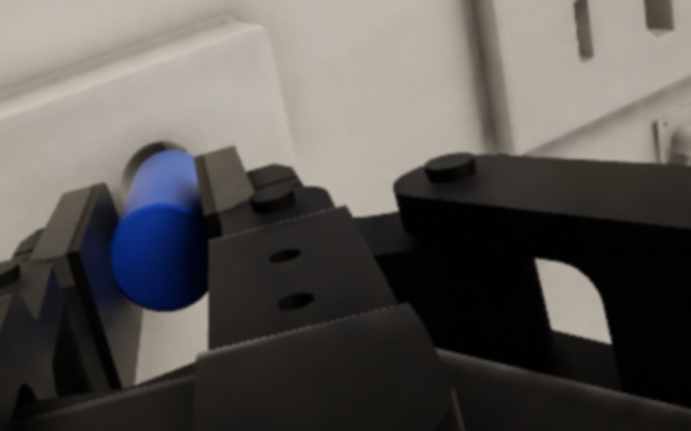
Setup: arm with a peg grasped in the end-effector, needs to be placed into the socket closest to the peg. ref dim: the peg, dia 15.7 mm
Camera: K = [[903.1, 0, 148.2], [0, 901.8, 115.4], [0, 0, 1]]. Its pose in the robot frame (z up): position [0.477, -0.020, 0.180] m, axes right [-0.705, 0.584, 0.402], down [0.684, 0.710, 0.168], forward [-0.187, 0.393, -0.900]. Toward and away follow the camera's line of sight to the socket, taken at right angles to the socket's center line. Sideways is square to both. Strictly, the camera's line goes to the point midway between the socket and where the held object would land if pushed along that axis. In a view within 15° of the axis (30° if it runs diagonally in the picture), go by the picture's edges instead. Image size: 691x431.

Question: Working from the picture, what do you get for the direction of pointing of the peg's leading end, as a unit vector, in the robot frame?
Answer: [-0.30, 0.34, -0.89]

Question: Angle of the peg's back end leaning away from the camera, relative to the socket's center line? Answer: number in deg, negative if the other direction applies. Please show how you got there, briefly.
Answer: Leading end at (172, 189)
30 mm back along its center line: (167, 226)
If it were straight, that would be at (250, 234)
The difference has a component of 64.9 px closer to the camera
At about 5.23 px/mm, that's 64.9 / 5.23 = 12.4 mm
Its back end leans asin(12.4 / 30) = 24° that way, so its leading end points farther from the camera
Final answer: -24

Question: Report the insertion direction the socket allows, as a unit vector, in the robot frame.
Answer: [0.00, 0.00, -1.00]

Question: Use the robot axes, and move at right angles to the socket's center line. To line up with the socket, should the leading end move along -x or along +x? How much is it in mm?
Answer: 0.0 mm

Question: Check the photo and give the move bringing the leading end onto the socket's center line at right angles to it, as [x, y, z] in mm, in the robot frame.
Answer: [0.0, 0.3, 0.0]

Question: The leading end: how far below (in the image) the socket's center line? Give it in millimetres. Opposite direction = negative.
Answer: -0.1

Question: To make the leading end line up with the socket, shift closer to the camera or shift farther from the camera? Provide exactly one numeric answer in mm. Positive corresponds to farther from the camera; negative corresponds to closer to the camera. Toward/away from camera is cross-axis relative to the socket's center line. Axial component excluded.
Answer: 0.3
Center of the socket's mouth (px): (160, 183)
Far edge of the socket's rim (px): (192, 201)
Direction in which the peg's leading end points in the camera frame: [0.05, -0.12, 0.99]
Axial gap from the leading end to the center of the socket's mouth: 6.4 mm
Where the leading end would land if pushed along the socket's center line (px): (159, 182)
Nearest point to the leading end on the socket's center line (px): (173, 190)
